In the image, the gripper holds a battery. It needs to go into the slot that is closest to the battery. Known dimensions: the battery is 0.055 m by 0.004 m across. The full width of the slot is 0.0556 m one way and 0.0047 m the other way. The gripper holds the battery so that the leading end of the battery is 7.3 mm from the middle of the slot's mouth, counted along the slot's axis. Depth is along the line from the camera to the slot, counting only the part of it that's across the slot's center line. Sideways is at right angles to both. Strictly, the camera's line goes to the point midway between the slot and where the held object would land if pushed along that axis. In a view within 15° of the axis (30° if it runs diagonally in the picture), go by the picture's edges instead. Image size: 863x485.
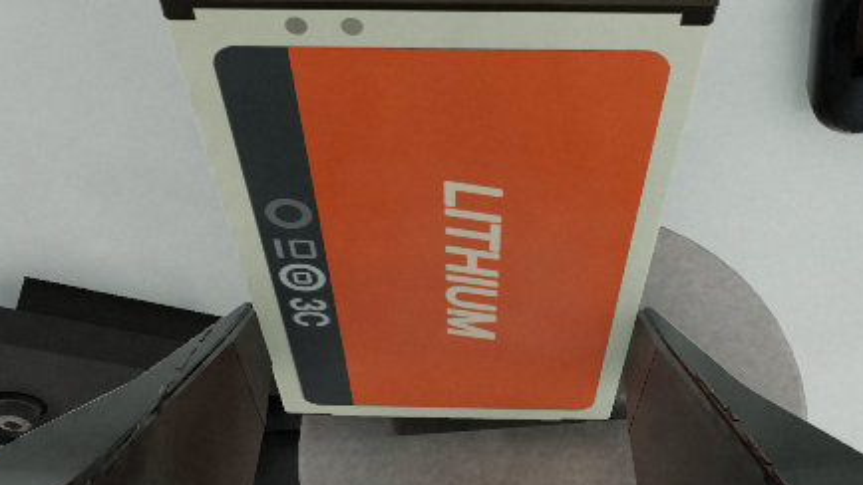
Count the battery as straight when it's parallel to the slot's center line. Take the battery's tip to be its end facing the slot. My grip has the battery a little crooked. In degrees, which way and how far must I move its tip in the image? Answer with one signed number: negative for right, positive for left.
-13°
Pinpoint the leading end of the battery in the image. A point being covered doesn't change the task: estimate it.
(446, 407)
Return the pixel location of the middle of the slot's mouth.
(538, 413)
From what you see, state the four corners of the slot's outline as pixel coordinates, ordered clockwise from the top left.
(385, 413), (701, 388), (704, 413), (383, 437)
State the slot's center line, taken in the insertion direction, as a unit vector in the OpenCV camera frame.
[0.24, 0.53, 0.82]
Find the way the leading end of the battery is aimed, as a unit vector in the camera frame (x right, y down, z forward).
[0.01, 0.57, 0.82]
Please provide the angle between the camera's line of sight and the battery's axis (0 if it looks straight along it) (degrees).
28 degrees
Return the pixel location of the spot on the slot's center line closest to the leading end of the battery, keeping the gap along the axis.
(531, 395)
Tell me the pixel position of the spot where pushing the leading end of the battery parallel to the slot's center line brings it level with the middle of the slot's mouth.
(456, 424)
